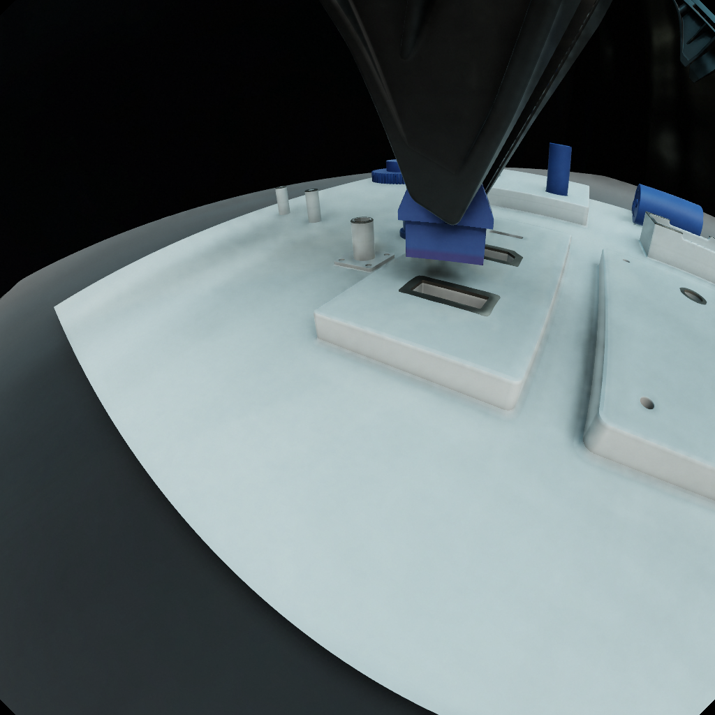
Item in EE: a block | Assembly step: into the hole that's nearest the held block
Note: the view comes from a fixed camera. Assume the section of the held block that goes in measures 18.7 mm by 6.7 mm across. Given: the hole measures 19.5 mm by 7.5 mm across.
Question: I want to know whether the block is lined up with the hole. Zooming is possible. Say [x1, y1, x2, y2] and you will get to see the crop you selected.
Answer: [330, 140, 510, 320]
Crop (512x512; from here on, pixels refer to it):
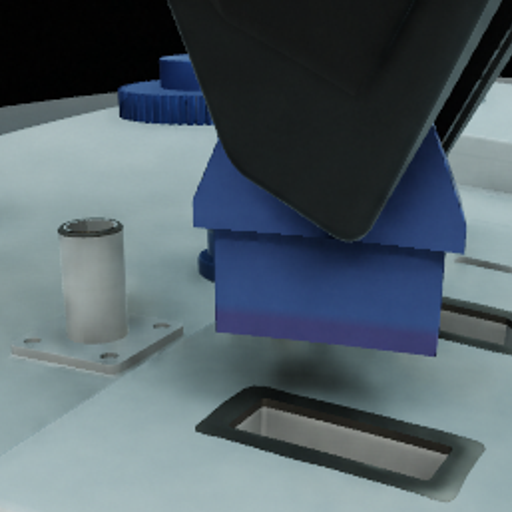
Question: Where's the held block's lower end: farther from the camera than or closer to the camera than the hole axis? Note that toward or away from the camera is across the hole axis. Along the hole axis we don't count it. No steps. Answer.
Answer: farther
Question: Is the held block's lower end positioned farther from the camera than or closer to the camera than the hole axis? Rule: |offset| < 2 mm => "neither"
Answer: neither
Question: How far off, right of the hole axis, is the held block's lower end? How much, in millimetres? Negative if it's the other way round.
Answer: -1.6
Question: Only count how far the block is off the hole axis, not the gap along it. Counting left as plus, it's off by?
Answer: 1.6 mm
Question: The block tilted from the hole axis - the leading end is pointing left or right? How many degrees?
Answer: 1° left
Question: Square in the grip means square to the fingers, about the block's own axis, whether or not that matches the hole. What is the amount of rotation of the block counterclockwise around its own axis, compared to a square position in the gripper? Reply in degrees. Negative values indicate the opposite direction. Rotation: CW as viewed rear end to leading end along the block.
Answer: 19
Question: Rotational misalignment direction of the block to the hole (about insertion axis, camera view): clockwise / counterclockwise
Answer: counterclockwise
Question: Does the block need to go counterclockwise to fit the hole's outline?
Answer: No
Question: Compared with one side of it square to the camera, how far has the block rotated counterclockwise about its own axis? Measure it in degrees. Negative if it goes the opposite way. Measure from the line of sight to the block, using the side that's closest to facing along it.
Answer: -3
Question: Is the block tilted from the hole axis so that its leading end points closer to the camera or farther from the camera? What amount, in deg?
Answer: 1° farther
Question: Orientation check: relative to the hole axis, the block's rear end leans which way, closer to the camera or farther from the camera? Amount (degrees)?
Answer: 1° closer
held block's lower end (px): [328, 330]
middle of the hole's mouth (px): [340, 435]
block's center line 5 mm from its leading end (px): [331, 275]
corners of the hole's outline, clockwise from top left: [224, 426], [262, 397], [455, 447], [429, 482]
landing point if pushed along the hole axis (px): [323, 428]
